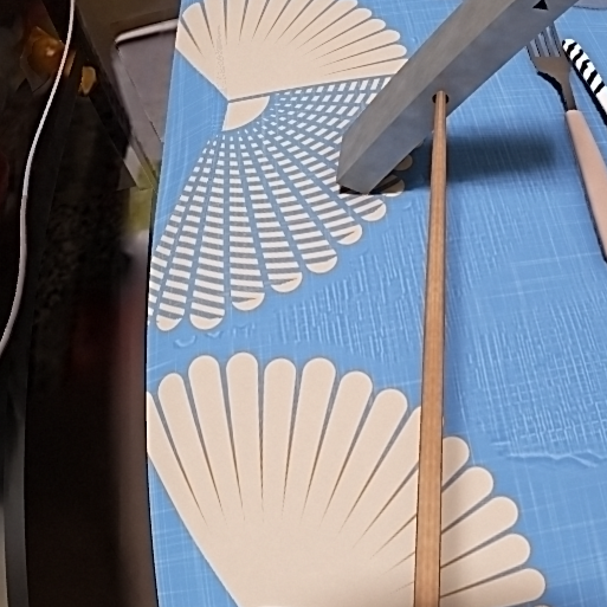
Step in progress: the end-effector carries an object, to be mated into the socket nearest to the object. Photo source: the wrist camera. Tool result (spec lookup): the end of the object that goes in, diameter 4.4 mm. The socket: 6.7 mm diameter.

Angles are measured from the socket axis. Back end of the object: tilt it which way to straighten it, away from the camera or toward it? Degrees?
Away from the camera, 5°

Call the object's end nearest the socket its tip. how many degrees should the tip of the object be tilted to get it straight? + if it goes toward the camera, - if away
+5°

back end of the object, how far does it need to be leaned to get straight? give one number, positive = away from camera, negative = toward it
+5°

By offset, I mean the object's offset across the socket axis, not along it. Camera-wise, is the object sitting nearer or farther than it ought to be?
nearer
